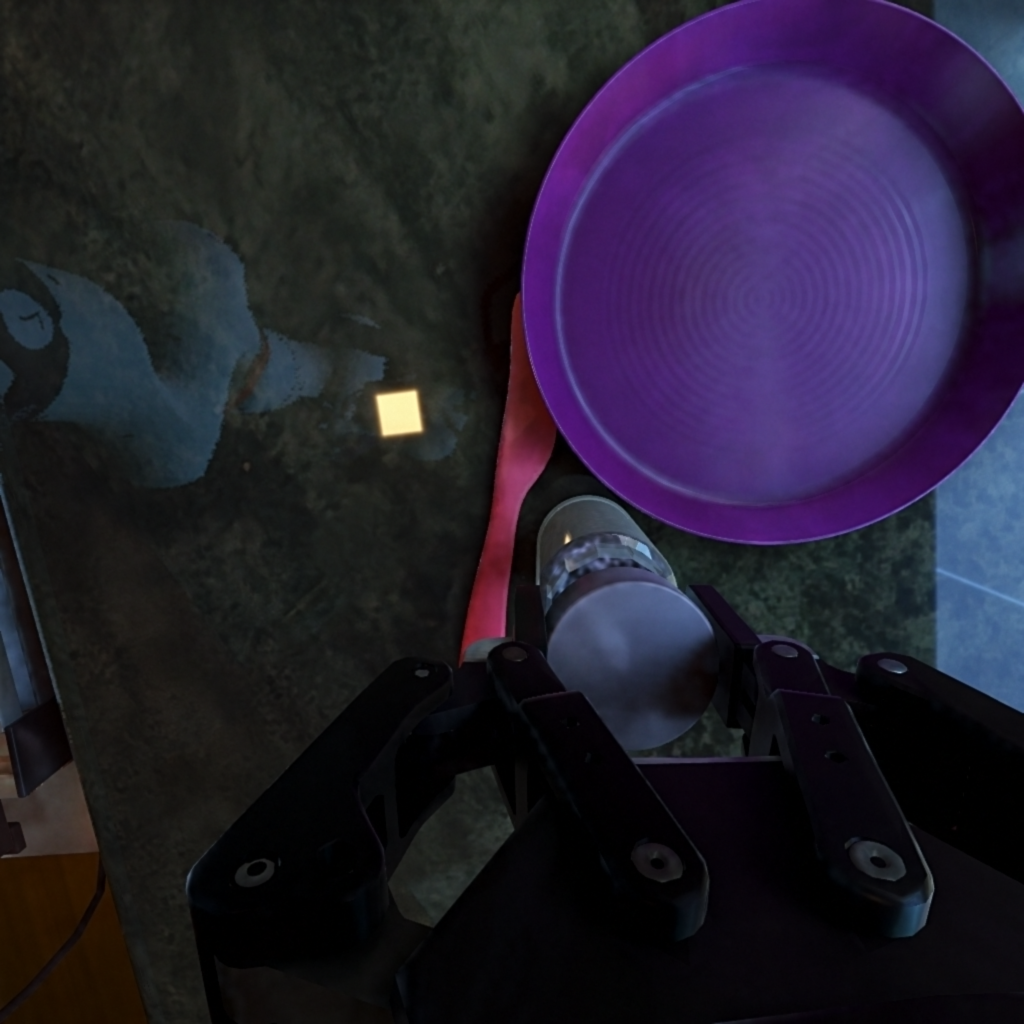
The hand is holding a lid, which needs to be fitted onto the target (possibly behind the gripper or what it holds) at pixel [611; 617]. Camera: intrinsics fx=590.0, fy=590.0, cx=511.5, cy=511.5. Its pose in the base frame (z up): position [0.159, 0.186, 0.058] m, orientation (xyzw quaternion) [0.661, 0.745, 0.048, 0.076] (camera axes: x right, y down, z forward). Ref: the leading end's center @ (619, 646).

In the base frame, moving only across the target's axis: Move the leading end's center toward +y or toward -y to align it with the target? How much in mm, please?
-y, 1.9 mm
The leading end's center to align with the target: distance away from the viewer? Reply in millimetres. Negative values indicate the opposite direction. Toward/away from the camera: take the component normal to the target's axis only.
-5.3
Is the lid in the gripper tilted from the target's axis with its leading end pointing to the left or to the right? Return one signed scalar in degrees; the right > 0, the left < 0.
-4
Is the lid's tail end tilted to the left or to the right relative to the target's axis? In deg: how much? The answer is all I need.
right, 4°
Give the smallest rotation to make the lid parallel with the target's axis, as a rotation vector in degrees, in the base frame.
[3, 3, 0]
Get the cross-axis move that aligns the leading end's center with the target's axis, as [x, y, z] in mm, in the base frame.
[-4.9, -1.9, 0.0]
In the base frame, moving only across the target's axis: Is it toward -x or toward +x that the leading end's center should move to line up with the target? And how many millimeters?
-x, 4.9 mm
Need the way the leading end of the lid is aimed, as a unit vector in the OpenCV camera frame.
[-0.01, -0.13, 0.99]
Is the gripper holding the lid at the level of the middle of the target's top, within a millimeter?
no
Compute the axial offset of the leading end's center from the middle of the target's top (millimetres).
7.7 mm
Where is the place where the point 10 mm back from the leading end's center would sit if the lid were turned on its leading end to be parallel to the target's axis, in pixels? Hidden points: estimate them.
(625, 662)
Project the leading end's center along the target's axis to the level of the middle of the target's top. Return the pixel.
(616, 634)
